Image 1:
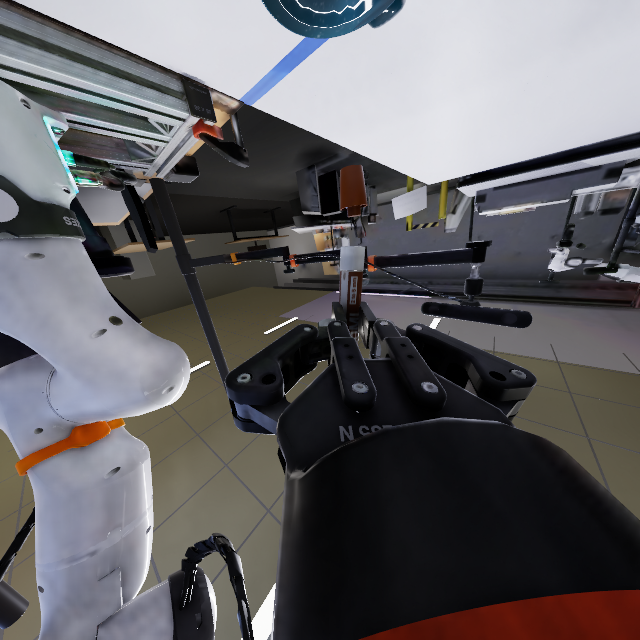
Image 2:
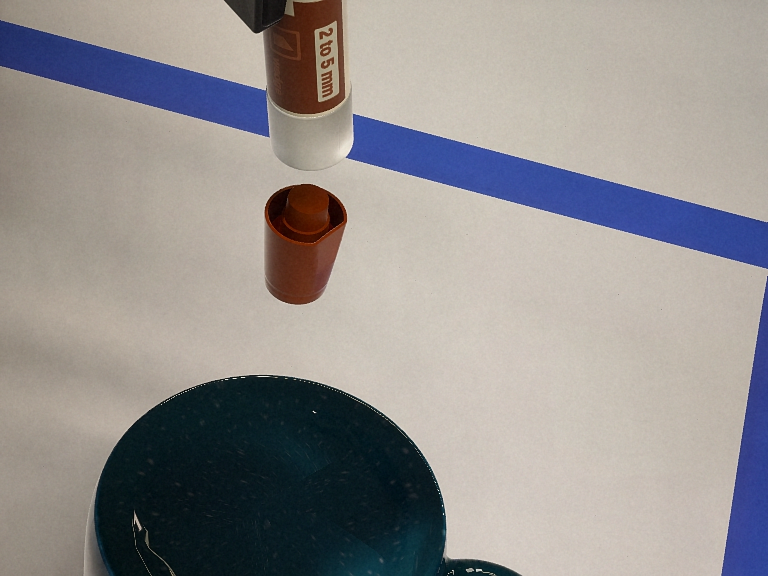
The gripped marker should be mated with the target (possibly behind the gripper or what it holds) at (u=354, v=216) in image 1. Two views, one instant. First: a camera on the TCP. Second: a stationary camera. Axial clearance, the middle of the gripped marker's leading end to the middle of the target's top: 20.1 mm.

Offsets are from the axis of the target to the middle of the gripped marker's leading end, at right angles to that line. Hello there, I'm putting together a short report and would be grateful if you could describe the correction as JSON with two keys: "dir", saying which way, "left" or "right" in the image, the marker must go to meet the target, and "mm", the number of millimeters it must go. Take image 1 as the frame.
{"dir": "right", "mm": 2.6}

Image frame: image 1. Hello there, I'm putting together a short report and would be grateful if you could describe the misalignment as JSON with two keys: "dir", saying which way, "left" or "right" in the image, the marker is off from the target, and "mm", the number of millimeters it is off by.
{"dir": "left", "mm": 2.6}

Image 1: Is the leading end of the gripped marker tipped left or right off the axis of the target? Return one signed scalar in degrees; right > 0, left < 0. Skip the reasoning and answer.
8

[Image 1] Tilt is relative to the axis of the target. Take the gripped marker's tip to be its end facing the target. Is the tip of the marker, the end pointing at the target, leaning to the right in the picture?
Yes
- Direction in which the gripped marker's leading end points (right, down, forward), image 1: [0.01, -0.95, -0.30]
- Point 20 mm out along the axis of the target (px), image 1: [356, 246]
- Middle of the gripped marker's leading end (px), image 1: [352, 246]
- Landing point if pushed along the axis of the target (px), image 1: [350, 216]
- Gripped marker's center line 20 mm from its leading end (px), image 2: [308, 75]
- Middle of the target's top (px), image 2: [308, 198]
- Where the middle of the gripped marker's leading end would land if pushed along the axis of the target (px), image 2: [301, 204]
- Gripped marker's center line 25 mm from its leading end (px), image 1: [350, 281]
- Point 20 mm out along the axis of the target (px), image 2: [318, 134]
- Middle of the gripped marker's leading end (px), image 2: [311, 140]

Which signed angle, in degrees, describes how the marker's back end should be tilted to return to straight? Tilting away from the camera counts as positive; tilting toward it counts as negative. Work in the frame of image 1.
+4°

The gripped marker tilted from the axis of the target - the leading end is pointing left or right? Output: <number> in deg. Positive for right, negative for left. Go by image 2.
8

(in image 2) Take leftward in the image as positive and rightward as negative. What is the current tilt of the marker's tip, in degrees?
-8°
